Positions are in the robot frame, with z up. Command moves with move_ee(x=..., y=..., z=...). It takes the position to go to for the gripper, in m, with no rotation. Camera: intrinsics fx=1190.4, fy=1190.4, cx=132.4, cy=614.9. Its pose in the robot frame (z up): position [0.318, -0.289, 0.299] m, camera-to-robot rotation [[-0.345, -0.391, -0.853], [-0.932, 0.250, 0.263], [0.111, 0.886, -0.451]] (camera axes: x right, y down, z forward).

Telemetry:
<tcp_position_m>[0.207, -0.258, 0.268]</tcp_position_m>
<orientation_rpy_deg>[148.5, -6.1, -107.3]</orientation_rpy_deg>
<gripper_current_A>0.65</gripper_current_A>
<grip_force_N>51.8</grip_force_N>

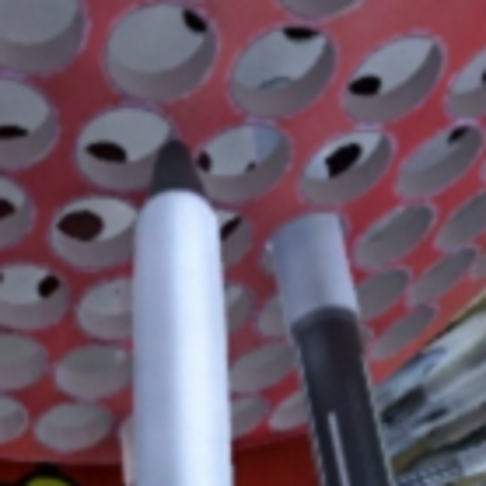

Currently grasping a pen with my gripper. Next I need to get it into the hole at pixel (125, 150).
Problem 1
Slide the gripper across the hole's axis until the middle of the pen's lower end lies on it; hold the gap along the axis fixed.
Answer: move_ee(x=0.207, y=-0.252, z=0.268)

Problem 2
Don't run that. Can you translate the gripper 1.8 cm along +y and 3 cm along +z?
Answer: move_ee(x=0.207, y=-0.240, z=0.298)
